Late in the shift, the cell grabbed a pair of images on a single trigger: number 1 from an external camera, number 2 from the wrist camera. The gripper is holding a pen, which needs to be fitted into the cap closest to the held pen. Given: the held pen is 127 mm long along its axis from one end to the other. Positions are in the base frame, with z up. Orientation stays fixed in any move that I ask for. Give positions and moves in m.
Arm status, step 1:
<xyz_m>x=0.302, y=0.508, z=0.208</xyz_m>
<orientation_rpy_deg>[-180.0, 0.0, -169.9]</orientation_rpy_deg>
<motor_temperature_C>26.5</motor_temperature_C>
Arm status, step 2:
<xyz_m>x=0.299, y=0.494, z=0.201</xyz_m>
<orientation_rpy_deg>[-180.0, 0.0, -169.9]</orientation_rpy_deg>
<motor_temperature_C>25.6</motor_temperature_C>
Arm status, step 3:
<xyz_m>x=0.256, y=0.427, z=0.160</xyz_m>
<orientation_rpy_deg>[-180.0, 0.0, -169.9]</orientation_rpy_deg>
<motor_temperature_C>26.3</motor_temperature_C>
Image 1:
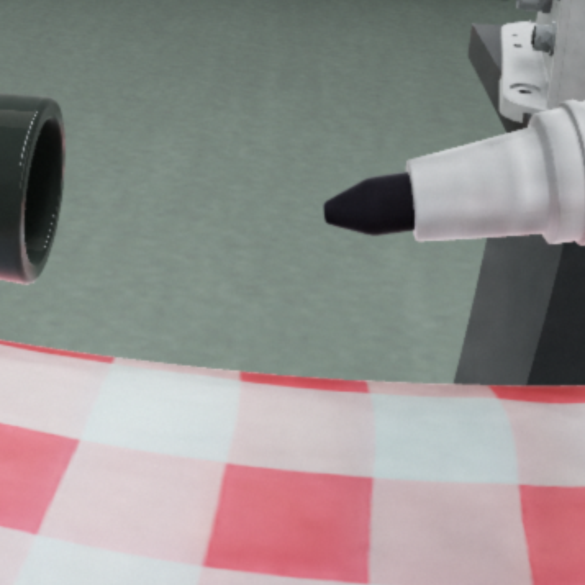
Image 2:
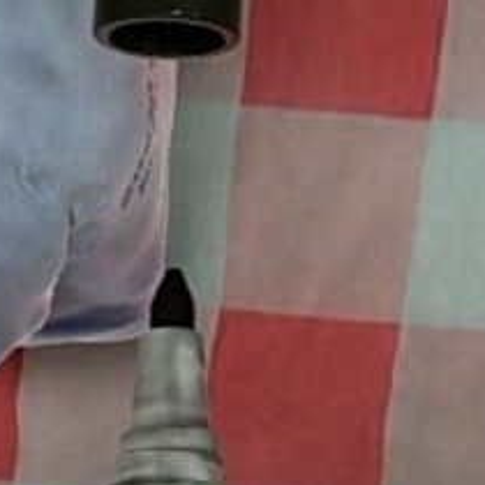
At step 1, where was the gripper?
x=0.302, y=0.508, z=0.208
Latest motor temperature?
26.3 C
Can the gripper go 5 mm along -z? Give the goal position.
x=0.256, y=0.427, z=0.155
